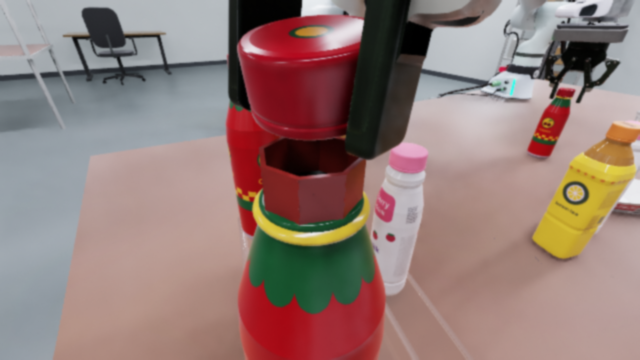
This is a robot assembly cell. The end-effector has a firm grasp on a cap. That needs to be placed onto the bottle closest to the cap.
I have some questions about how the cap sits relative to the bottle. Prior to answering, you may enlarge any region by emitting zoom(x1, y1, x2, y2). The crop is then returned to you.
zoom(240, 20, 480, 260)
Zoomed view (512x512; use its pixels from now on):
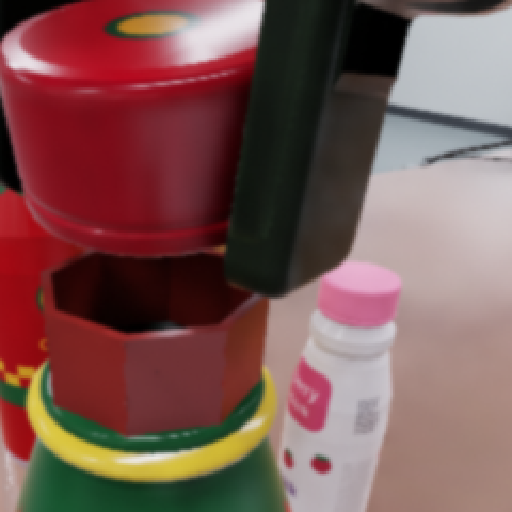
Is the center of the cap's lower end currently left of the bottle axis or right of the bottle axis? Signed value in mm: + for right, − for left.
1.7
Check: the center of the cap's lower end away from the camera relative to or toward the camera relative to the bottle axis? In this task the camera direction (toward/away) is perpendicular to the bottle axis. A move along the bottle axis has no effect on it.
away
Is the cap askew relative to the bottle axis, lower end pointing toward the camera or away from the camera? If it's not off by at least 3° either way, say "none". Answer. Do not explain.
away
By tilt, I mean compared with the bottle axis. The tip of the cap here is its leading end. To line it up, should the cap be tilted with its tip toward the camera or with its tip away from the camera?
Tilt it 11.5° with its tip toward the camera.
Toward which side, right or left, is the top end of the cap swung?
left
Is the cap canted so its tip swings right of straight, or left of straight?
Right
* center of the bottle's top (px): (152, 281)
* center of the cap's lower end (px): (165, 182)
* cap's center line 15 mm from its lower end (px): (155, 61)
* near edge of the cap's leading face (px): (169, 261)
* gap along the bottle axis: 11.2 mm
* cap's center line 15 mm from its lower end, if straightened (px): (165, 55)
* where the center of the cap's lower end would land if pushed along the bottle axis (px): (164, 261)
